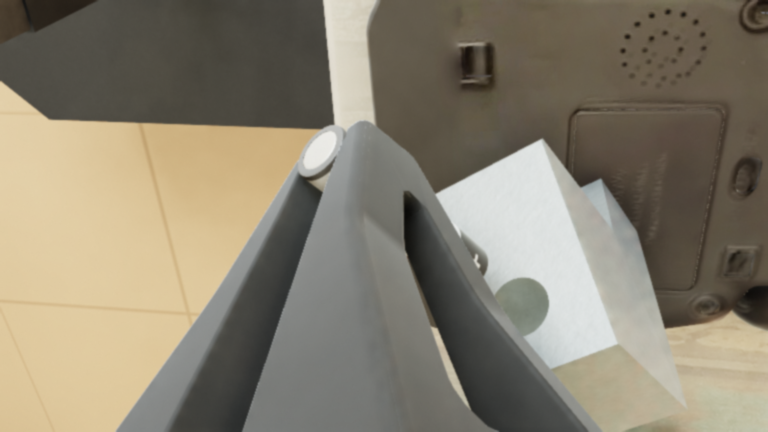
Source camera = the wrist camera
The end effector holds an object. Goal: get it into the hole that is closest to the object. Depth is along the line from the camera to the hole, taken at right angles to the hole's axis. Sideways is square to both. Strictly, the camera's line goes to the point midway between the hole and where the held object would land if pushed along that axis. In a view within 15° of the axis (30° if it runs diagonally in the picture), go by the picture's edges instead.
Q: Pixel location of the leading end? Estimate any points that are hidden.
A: [470, 272]
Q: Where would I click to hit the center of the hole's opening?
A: [518, 306]
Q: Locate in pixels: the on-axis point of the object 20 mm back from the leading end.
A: [410, 223]
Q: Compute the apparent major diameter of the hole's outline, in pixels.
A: 63
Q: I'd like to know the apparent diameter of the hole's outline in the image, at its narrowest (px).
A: 55
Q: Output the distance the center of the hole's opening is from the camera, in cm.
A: 13.9 cm
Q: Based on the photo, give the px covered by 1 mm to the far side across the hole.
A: 4.4
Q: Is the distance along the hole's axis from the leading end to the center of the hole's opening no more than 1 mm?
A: no
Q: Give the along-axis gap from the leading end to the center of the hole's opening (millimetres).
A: 8
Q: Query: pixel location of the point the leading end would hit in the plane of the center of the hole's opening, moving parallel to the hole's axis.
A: [488, 285]
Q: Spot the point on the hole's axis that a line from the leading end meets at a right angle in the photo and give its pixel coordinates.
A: [502, 293]
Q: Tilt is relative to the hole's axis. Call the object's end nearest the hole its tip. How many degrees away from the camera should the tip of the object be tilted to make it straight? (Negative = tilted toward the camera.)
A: 8°
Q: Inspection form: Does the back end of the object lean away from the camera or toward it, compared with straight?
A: The back end leans 8° away from the camera.
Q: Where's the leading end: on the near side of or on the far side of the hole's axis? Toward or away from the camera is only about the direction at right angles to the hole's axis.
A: far side
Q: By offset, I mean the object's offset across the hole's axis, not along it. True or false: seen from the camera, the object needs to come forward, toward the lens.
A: True
